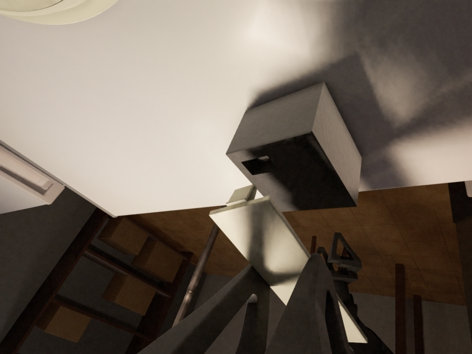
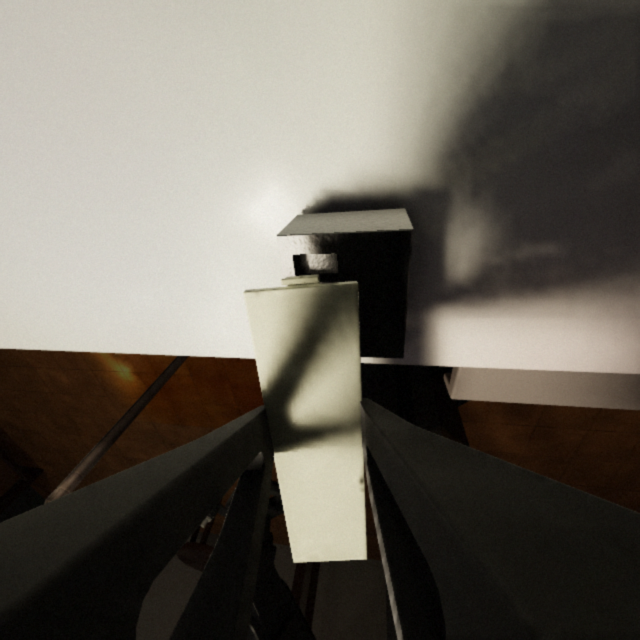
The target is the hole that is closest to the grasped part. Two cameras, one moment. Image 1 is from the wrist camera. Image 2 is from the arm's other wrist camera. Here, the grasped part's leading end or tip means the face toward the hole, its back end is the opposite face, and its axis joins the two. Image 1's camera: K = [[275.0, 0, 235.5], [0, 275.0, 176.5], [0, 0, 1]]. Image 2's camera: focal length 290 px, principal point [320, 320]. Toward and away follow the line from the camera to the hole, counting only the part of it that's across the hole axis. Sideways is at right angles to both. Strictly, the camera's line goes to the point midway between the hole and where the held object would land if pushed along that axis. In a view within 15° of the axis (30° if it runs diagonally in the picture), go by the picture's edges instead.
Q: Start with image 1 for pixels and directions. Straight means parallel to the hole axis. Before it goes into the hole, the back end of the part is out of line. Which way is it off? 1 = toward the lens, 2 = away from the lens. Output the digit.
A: 1

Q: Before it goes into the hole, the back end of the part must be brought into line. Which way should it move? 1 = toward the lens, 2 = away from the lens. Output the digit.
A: 2

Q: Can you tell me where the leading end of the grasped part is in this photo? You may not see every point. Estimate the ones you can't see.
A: [246, 188]

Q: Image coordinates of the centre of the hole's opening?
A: [259, 166]

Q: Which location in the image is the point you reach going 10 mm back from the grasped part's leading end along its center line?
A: [240, 204]

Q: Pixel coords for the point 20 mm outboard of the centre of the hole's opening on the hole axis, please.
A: [246, 203]

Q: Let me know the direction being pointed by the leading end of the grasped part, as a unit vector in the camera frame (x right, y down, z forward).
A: [0.27, -0.63, 0.73]

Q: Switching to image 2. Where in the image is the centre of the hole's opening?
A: [315, 268]

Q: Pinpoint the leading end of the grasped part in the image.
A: [303, 280]

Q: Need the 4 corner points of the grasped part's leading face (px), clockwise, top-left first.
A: [286, 275], [319, 273], [320, 284], [288, 287]

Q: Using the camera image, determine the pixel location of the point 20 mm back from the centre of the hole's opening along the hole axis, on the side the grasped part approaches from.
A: [303, 295]

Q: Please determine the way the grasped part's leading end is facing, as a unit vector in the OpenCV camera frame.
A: [0.00, -0.37, 0.93]

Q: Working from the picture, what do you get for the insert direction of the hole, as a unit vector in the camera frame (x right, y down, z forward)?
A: [0.16, -0.52, 0.84]

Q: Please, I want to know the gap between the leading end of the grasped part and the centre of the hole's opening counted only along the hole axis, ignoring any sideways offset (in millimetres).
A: 13.5

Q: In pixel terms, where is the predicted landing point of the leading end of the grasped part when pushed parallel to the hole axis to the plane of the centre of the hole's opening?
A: [312, 263]

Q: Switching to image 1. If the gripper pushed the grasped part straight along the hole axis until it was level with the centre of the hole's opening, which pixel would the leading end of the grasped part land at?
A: [255, 164]

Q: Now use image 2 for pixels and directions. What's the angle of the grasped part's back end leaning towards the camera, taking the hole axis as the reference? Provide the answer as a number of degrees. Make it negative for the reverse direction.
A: 13

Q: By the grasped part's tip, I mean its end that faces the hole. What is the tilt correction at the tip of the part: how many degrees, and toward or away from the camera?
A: 13° toward the camera
